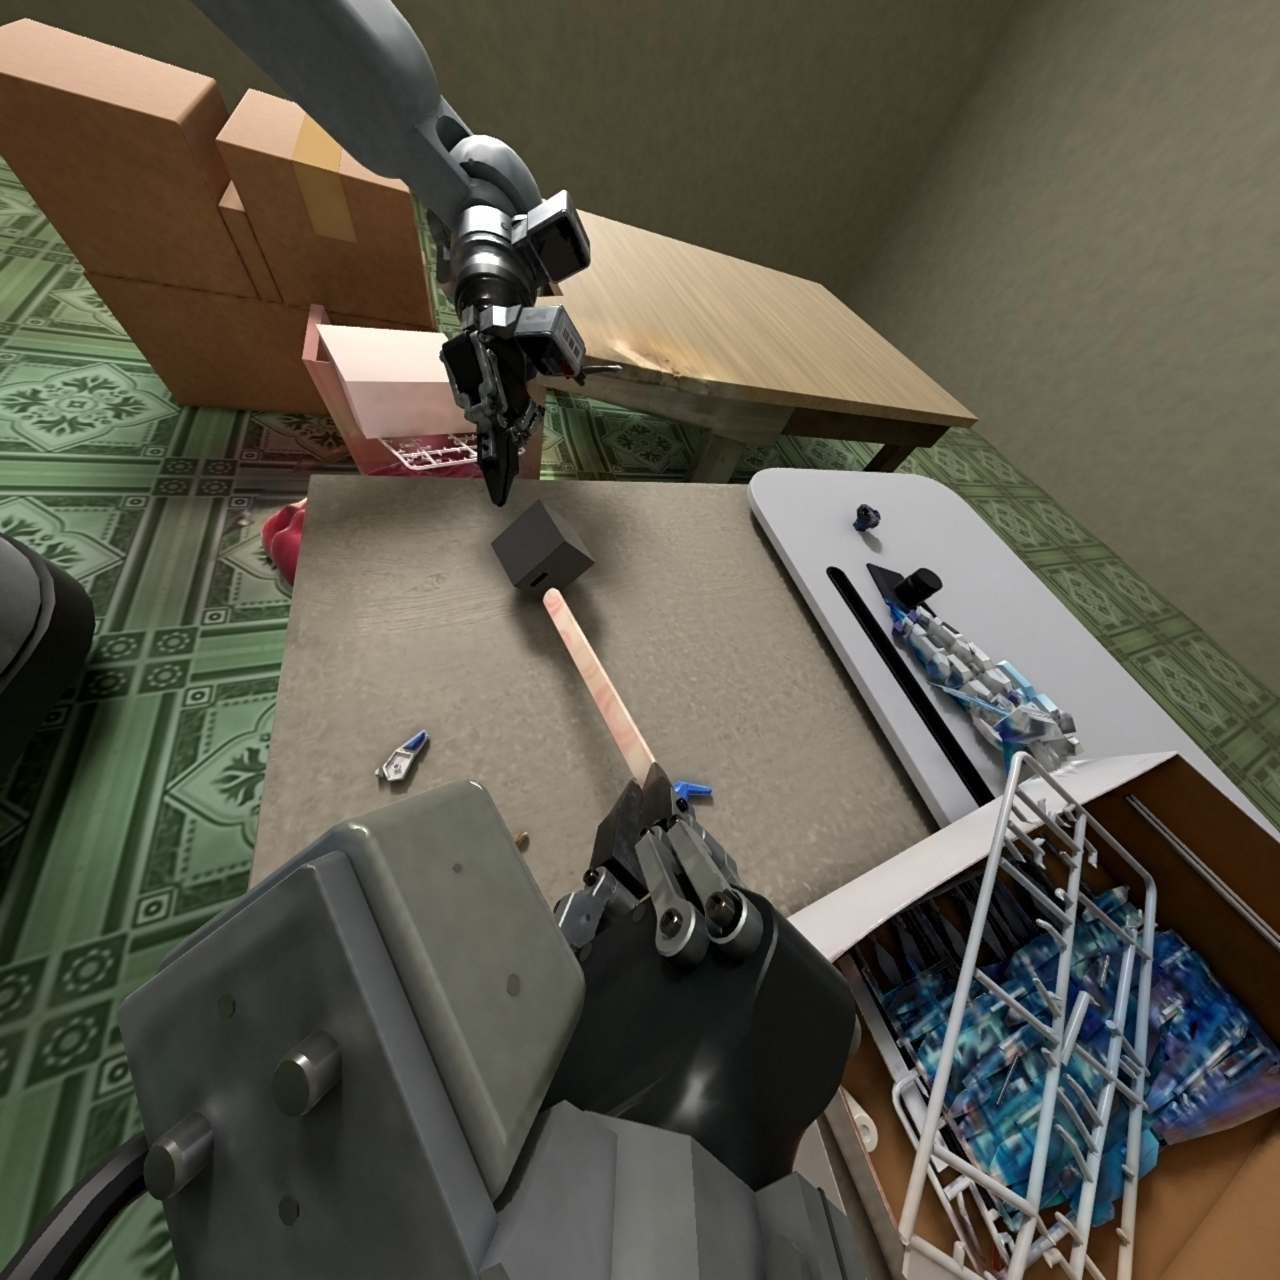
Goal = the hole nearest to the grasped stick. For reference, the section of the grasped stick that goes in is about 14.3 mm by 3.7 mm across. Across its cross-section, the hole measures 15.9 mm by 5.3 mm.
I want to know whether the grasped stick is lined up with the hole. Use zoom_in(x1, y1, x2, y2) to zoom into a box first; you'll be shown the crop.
zoom_in(490, 530, 620, 660)
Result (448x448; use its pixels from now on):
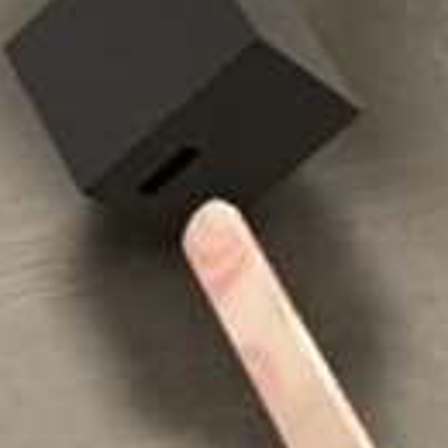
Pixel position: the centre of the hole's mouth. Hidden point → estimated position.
[168, 171]
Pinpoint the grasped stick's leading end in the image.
[202, 215]
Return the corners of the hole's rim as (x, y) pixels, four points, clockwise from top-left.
[135, 190], [187, 145], [201, 153], [150, 197]
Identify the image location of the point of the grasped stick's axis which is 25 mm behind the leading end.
[242, 289]
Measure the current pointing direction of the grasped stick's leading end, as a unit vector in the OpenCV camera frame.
[-0.47, -0.68, 0.57]
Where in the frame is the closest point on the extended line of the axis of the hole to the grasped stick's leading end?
[201, 229]
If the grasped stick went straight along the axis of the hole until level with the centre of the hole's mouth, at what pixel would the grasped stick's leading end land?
[169, 157]
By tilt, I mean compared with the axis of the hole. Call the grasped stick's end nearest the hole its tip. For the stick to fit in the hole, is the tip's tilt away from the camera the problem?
Yes
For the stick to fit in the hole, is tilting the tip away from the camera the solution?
No
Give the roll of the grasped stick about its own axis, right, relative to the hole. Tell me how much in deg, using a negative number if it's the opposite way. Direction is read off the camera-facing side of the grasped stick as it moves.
-5
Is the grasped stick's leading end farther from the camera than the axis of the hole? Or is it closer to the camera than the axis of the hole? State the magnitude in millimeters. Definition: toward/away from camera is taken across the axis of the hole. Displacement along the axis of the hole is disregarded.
5 mm closer
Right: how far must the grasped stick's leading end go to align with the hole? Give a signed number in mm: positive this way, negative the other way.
-2
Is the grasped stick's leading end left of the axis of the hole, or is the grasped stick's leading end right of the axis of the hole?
Right
